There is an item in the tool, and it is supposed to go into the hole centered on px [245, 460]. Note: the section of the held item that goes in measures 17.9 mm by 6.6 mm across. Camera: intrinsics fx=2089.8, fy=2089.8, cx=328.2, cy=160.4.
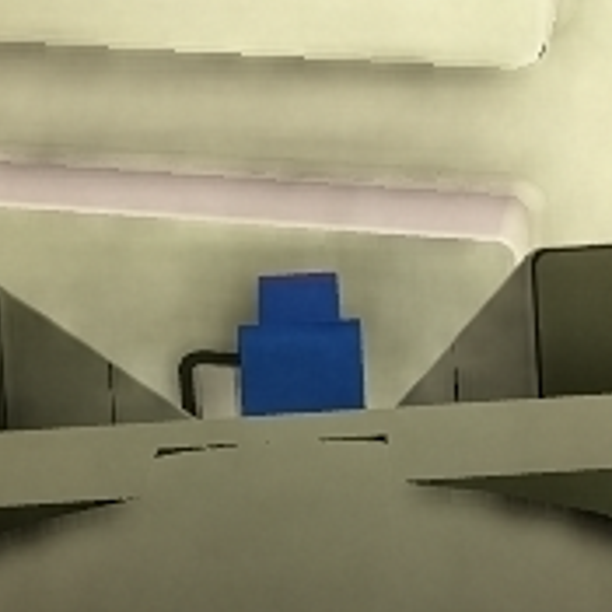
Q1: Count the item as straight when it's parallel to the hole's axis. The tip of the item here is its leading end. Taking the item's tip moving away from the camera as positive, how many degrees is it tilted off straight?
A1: 5°
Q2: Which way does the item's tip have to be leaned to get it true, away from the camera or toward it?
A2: Toward
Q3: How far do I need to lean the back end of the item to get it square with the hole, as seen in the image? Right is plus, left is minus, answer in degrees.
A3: -13°
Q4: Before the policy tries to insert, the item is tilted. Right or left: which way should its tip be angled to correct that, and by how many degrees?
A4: Right, 13 degrees
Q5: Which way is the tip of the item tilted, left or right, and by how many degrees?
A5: Left, 13 degrees
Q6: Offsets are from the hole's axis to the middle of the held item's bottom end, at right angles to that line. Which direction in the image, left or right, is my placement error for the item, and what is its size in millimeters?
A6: Right, 1.7 mm
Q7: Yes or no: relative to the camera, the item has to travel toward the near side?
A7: No
